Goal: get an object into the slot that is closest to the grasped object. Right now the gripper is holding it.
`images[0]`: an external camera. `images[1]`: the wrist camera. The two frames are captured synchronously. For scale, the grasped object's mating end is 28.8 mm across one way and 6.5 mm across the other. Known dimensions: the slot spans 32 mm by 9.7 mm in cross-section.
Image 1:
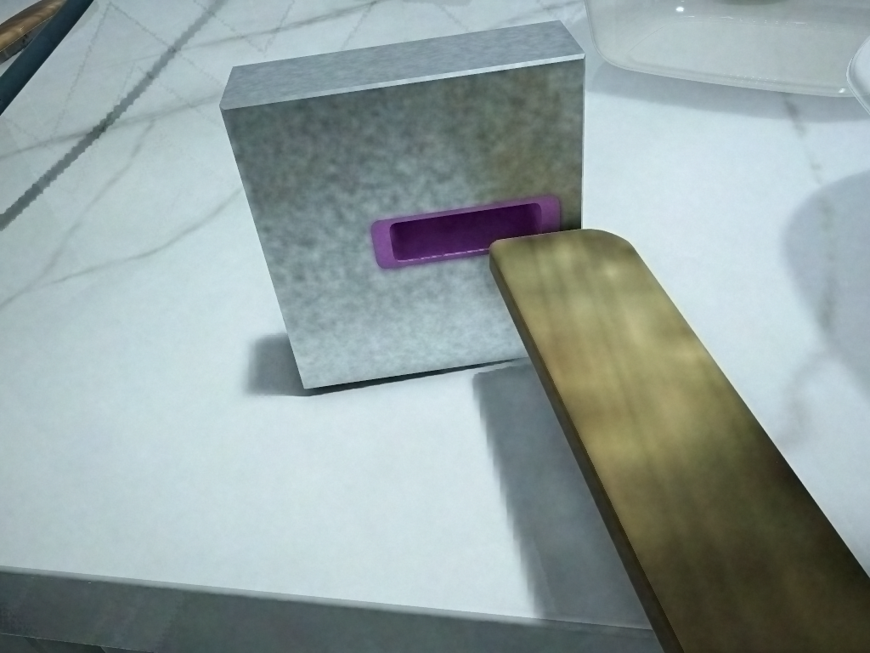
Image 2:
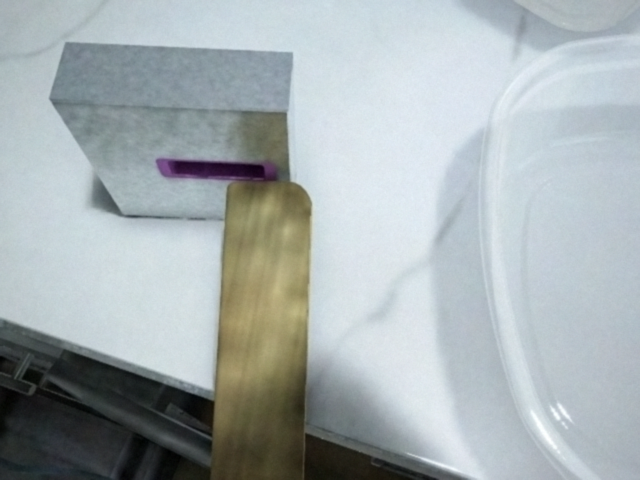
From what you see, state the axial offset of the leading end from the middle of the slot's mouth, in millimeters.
1.8 mm
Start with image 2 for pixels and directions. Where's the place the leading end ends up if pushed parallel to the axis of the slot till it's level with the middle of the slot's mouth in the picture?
(271, 179)
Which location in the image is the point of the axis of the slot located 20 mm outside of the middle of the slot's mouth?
(210, 223)
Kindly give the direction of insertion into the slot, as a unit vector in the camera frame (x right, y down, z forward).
[0.04, -0.91, 0.41]
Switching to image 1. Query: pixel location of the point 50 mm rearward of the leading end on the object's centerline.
(630, 385)
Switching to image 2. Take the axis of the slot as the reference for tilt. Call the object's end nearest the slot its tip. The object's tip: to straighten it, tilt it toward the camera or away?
Toward, by 5°.
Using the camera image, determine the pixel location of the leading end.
(271, 184)
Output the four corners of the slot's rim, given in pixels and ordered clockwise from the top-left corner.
(166, 160), (263, 164), (265, 180), (172, 175)
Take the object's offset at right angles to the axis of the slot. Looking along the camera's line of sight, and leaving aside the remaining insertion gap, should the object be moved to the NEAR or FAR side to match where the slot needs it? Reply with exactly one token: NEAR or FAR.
NEAR
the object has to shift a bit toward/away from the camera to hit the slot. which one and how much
toward, 1.6 mm
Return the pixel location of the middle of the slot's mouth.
(217, 170)
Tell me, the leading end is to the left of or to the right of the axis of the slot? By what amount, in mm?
Right, 18.6 mm
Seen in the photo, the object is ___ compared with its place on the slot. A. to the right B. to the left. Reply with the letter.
A
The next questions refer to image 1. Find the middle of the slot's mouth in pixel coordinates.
(466, 233)
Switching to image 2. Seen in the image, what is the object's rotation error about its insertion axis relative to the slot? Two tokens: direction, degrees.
clockwise 4
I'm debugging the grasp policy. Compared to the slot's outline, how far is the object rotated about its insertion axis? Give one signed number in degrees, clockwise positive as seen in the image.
4°
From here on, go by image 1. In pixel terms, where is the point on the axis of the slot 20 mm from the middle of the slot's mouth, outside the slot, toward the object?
(479, 287)
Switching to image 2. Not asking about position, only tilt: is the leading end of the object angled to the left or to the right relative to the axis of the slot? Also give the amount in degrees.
0 degrees
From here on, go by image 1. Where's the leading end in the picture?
(553, 242)
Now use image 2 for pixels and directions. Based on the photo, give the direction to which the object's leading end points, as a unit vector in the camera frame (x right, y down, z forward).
[0.01, -0.87, 0.49]
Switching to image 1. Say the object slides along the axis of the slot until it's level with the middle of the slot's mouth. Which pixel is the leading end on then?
(552, 238)
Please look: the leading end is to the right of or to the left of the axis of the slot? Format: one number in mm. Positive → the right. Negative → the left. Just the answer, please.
16.7
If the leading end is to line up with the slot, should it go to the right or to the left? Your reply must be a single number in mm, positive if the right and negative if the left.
-16.7
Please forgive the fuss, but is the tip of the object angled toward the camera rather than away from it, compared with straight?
No
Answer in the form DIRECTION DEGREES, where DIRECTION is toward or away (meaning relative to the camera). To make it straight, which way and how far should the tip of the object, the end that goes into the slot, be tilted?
toward 5
